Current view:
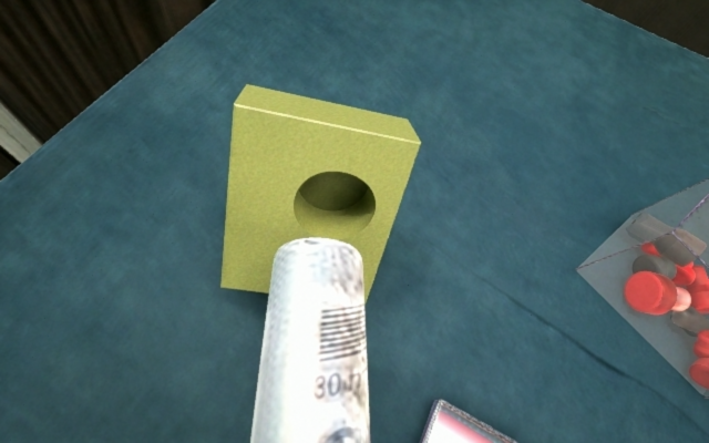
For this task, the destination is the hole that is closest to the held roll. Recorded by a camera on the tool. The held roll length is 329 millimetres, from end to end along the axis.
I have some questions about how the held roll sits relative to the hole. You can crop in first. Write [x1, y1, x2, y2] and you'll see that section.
[200, 83, 560, 443]
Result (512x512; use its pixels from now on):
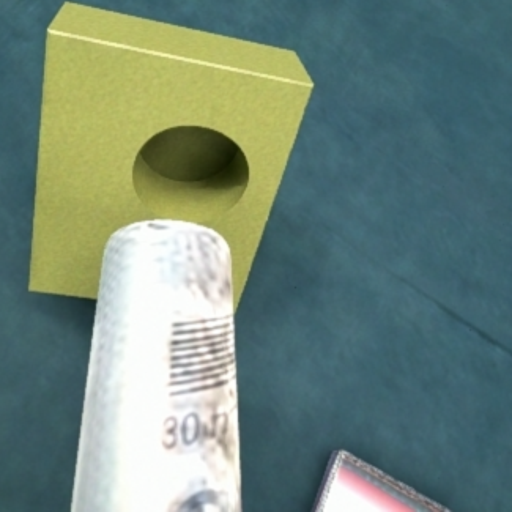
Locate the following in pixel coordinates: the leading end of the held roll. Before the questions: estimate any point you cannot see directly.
x=168, y=247
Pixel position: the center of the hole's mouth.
x=191, y=176
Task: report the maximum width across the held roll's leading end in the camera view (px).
122
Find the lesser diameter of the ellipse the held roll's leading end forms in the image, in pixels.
54
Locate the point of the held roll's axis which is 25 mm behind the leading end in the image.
x=164, y=333
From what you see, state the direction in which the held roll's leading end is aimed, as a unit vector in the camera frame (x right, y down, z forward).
[-0.01, -0.85, 0.53]
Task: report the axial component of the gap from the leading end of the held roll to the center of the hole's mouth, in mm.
29
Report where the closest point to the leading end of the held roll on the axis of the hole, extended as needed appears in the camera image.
x=194, y=230
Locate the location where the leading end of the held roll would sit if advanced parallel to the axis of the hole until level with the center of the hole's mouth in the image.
x=168, y=192
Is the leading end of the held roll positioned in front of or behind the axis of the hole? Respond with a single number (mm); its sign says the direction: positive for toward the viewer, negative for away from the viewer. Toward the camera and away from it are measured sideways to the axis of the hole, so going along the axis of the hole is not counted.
-6
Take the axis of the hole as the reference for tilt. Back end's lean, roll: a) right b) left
b
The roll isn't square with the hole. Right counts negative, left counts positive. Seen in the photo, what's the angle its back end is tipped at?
2.6°
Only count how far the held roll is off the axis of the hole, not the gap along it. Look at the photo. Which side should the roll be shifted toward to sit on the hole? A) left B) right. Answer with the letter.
B
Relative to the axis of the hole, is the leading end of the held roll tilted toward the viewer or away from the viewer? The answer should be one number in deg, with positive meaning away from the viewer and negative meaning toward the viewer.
-25.0
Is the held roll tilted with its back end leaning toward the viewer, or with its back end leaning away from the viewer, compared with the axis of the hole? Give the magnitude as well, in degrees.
25.0° away
